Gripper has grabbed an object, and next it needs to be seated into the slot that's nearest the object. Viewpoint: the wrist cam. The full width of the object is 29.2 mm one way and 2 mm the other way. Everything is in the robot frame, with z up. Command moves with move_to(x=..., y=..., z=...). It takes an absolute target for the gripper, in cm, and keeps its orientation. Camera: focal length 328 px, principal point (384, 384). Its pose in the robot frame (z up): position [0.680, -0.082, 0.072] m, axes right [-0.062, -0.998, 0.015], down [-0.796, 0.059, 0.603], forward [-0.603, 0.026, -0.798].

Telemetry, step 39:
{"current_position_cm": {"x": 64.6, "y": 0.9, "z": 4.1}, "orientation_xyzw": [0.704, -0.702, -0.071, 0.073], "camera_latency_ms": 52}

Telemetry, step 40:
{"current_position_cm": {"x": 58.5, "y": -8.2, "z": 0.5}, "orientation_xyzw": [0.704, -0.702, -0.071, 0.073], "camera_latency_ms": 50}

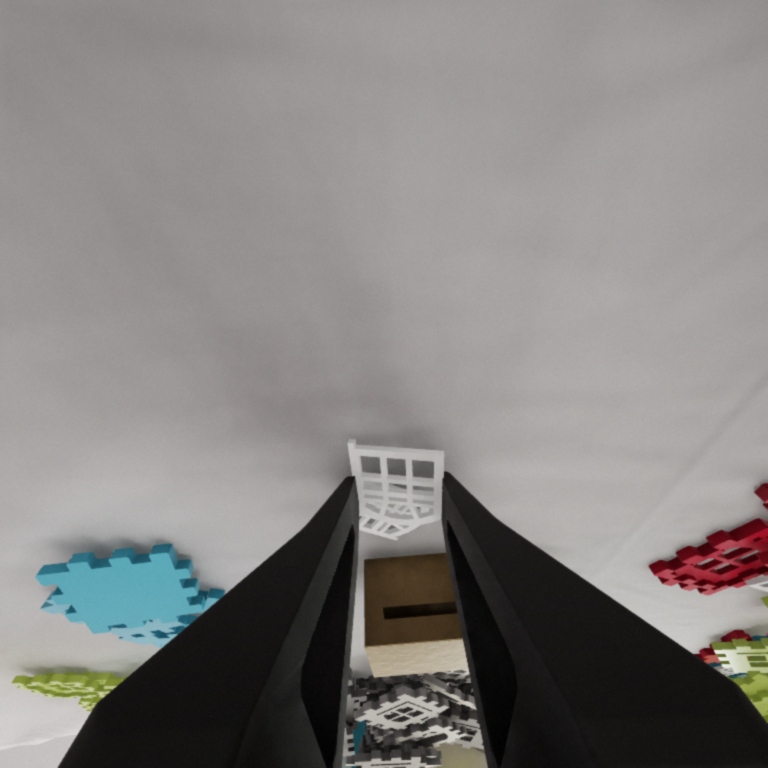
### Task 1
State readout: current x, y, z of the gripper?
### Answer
{"x": 58.5, "y": -8.2, "z": 0.5}

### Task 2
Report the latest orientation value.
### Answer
[0.704, -0.702, -0.071, 0.073]

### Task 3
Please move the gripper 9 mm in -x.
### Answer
move_to(x=57.6, y=-8.2, z=0.5)

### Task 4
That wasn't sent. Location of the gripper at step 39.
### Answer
{"x": 64.6, "y": 0.9, "z": 4.1}
